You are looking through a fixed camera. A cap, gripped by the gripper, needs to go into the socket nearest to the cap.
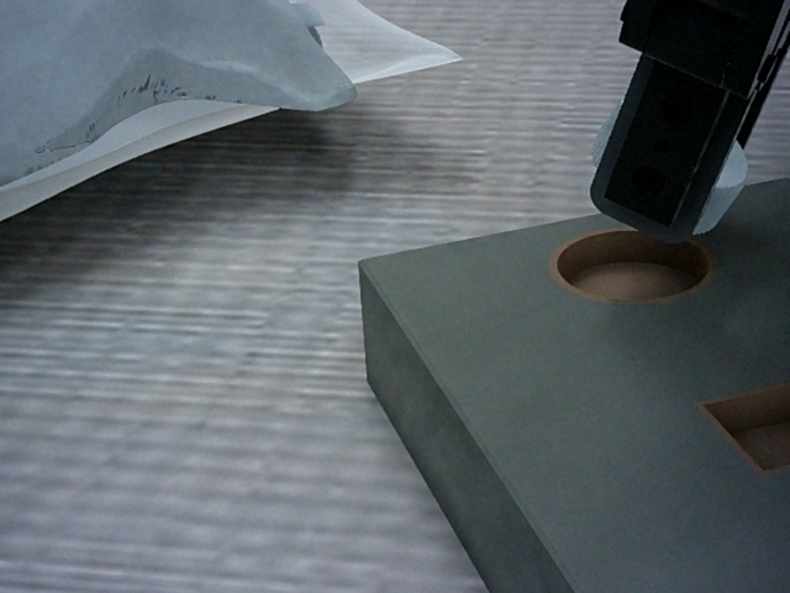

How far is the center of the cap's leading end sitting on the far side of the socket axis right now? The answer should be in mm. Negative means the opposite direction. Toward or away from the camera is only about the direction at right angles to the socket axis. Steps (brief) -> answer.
Lower end at (654, 181), socket at (632, 263)
Gap along the axis ≈ 16.5 mm
Pushed straight in, it lands at (653, 251)
Its miss has a component of 12.4 px away from the camera
Scale that way ≈ 2.17 px/mm
Offset = 12.4 / 2.17 = 5.7 mm
So: +5.7
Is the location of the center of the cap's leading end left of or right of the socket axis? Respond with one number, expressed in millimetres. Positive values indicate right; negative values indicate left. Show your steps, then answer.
Lower end at (654, 181), socket at (632, 263)
Gap along the axis ≈ 16.5 mm
Pushed straight in, it lands at (653, 251)
Its miss has a component of 20.8 px right
Scale that way ≈ 4.77 px/mm
Offset = 20.8 / 4.77 = 4.4 mm
So: +4.4
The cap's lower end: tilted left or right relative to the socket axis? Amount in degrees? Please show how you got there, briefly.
Lower end at (654, 181)
10 mm back along its center line: (680, 146)
If it were straight, that would be at (655, 136)
The difference has a component of 25.2 px right
At about 4.94 px/mm, that's 25.2 / 4.94 = 5.1 mm
Its top leans asin(5.1 / 10) = 31° that way, so its lower end points left
So: left, 31°
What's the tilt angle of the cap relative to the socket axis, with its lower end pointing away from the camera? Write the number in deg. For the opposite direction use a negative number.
+10
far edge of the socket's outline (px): (633, 230)
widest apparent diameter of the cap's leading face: 148 px
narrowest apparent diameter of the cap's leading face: 73 px
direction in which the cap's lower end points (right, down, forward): [-0.44, 0.66, 0.61]
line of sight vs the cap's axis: 61°
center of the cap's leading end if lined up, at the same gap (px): (633, 192)
